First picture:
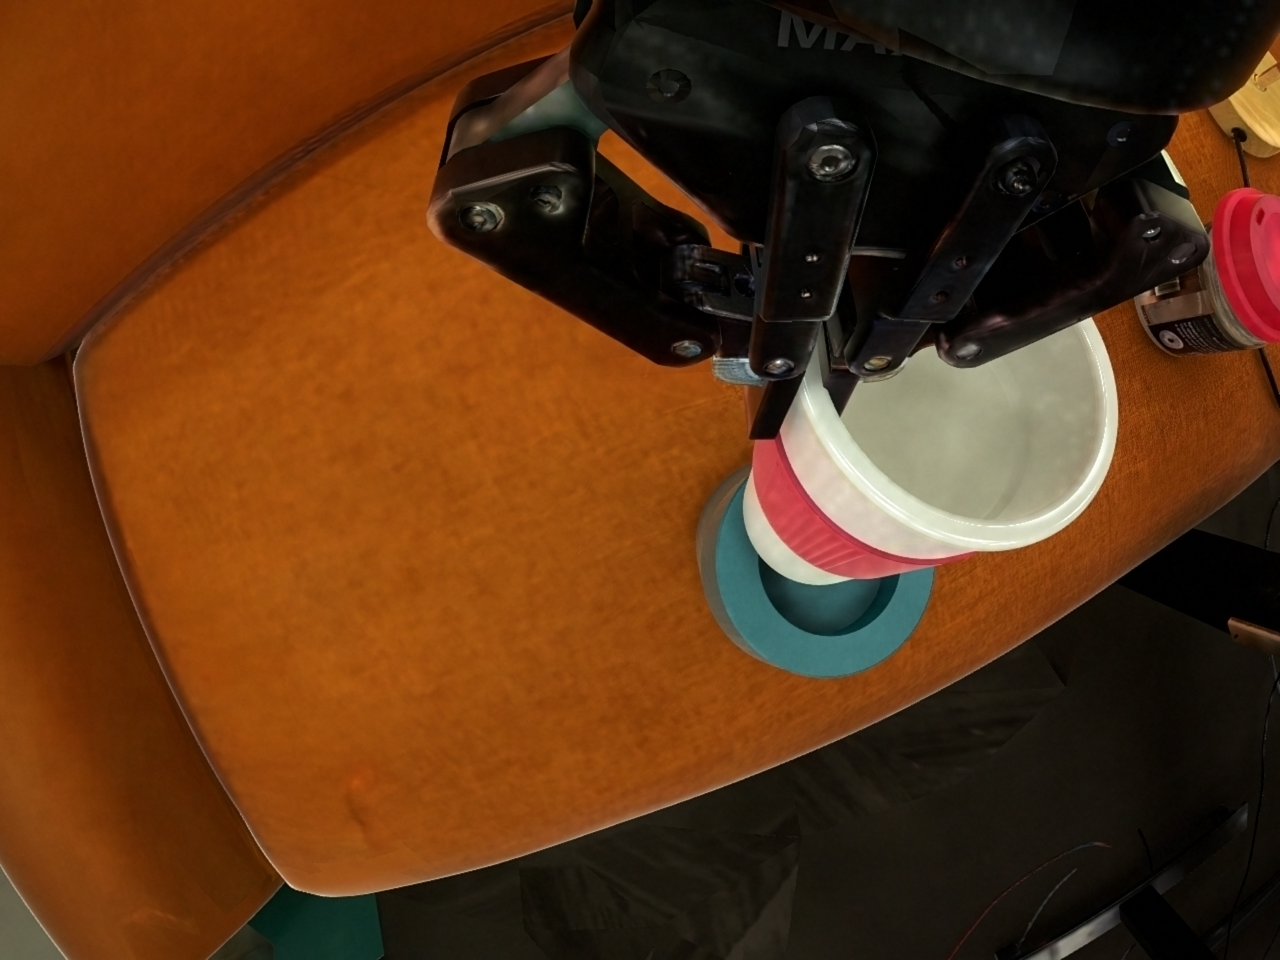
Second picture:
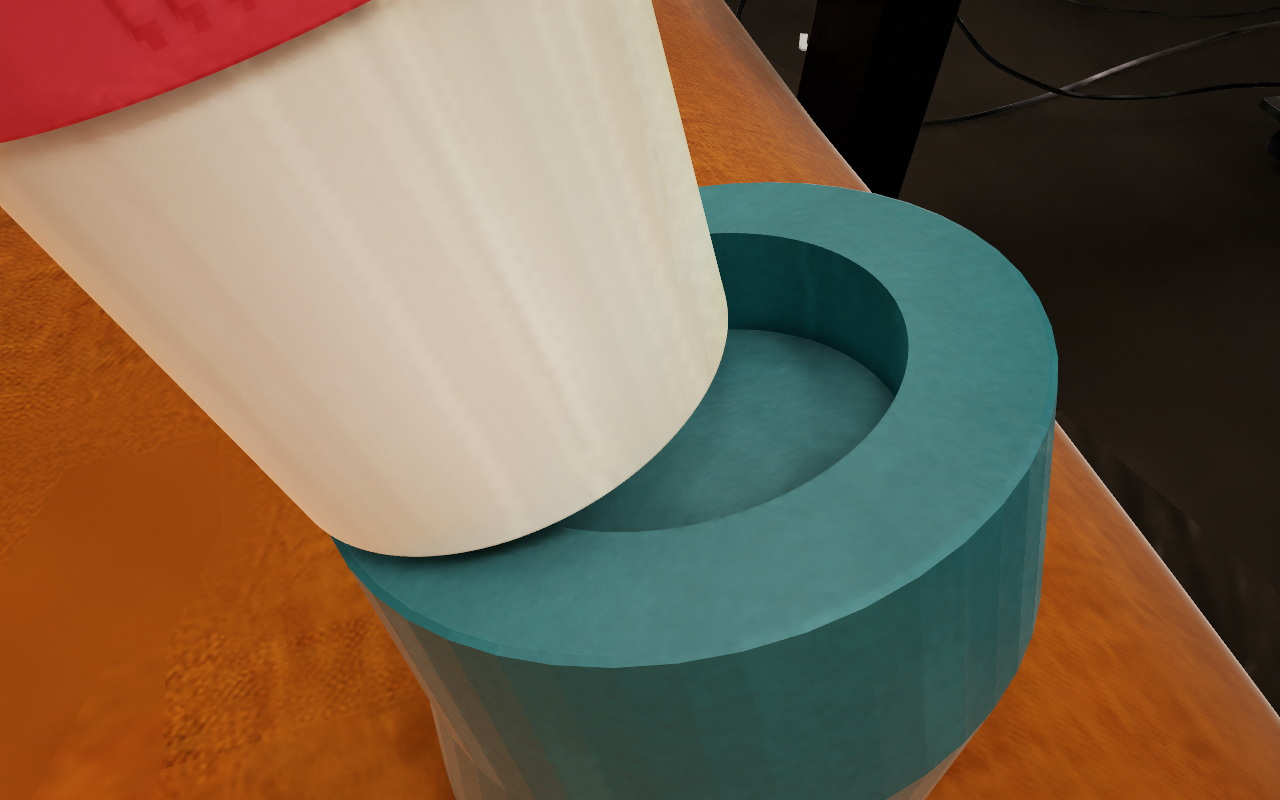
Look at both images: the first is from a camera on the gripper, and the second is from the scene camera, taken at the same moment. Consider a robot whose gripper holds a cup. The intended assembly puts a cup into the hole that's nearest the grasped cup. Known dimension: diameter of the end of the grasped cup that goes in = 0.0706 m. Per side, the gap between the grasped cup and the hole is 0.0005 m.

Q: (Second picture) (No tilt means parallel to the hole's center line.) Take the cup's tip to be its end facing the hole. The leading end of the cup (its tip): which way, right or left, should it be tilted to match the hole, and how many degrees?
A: Left, 6.7°
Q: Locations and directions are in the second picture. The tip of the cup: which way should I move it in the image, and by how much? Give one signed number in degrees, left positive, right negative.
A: 6.7°
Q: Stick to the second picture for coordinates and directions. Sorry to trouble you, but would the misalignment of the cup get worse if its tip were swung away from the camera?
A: Yes
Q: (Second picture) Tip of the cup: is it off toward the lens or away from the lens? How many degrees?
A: Away from the lens, 2.2°
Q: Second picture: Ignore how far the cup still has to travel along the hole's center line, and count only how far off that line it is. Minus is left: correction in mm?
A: 23.8 mm
